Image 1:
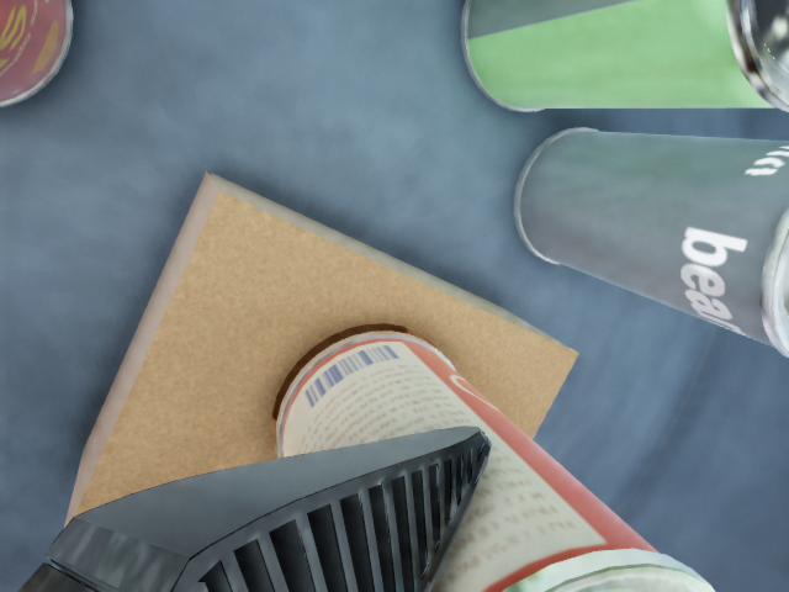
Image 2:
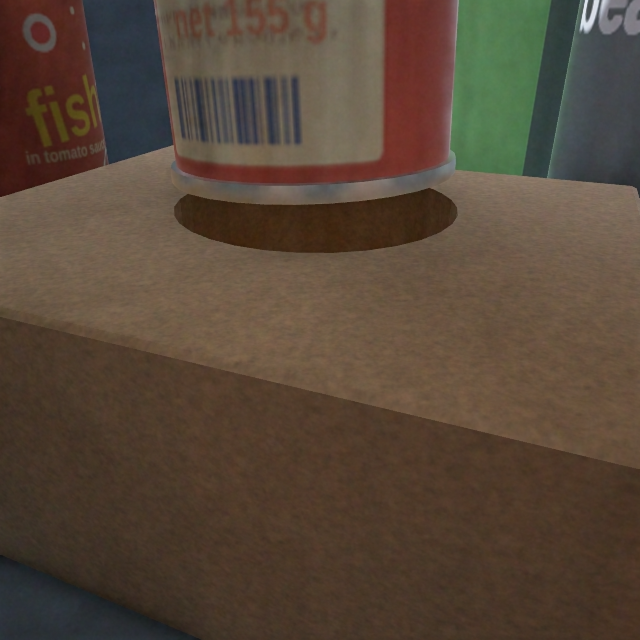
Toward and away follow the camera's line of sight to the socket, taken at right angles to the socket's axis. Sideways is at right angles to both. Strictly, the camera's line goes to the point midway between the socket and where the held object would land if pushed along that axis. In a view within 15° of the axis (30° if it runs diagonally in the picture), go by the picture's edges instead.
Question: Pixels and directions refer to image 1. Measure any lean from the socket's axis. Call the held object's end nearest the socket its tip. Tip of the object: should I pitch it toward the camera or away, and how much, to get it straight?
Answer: Toward, 3°
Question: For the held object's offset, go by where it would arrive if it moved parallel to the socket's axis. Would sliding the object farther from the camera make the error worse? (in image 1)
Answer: No
